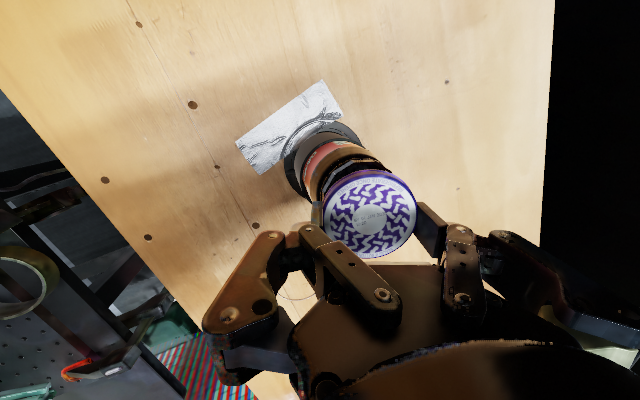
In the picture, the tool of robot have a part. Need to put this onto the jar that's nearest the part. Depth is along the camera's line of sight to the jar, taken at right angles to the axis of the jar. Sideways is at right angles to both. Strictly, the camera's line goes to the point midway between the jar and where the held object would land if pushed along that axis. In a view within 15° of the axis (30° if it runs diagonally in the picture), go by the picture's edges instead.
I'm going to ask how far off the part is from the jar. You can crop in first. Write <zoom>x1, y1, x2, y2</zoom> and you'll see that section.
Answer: <zoom>310, 150, 450, 290</zoom>
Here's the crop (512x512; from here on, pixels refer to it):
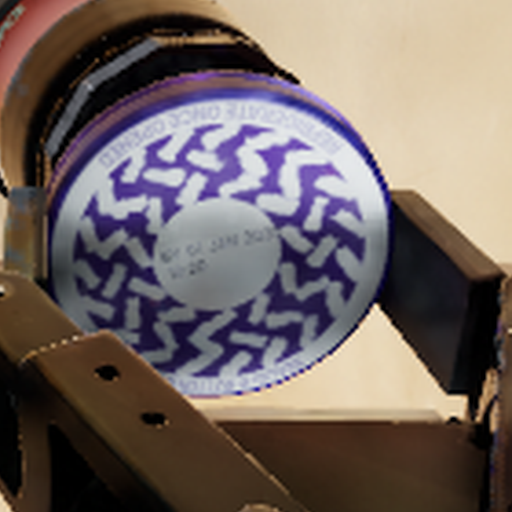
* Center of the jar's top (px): (190, 184)
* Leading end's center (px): (208, 235)
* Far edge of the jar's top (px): (272, 272)
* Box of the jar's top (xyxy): [50, 42, 324, 311]
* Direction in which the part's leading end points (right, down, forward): [0.01, -0.42, 0.91]
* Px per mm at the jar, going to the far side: 4.2
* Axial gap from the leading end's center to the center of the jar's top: 12.9 mm
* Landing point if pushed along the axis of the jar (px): (186, 209)
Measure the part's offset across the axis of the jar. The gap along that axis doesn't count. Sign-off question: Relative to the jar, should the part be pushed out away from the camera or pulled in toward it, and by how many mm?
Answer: In toward the camera, 3.8 mm
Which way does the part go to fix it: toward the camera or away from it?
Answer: Toward the camera, 3.8 mm.
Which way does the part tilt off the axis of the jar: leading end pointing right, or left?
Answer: Right
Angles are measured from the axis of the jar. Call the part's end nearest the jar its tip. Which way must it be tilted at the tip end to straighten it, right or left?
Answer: left
